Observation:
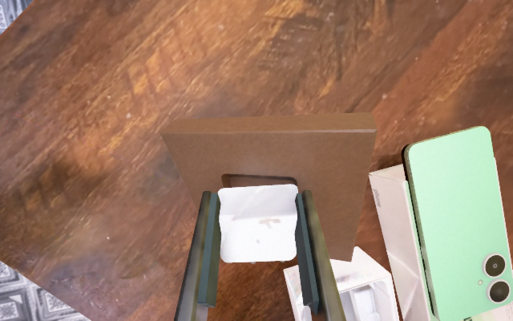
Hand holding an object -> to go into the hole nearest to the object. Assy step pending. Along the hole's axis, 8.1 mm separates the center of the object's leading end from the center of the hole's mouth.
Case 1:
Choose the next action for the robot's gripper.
Swing the object's tail end 13.5° to the left and 3.4° further from the camera, pivoting on its leading end. Turn it 3.9° anticlockwise, as seen from its tail end. Shift the object 2.7 mm further from the camera. Then push it straight in.
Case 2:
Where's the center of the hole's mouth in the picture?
[259, 202]
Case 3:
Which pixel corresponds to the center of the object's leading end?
[257, 209]
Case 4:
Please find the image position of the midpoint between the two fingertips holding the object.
[257, 202]
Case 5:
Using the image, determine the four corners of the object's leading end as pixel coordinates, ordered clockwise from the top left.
[213, 186], [295, 181], [294, 228], [227, 231]
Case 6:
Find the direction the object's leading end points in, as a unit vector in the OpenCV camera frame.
[0.01, -0.61, 0.79]
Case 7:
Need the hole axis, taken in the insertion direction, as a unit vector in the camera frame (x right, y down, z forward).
[0.25, -0.60, 0.76]
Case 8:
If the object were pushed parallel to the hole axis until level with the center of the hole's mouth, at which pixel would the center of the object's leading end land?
[260, 199]
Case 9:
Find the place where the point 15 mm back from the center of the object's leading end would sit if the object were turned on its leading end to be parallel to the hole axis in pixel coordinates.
[251, 230]
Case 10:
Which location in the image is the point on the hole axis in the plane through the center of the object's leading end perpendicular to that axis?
[256, 212]
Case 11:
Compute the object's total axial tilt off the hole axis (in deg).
14.0
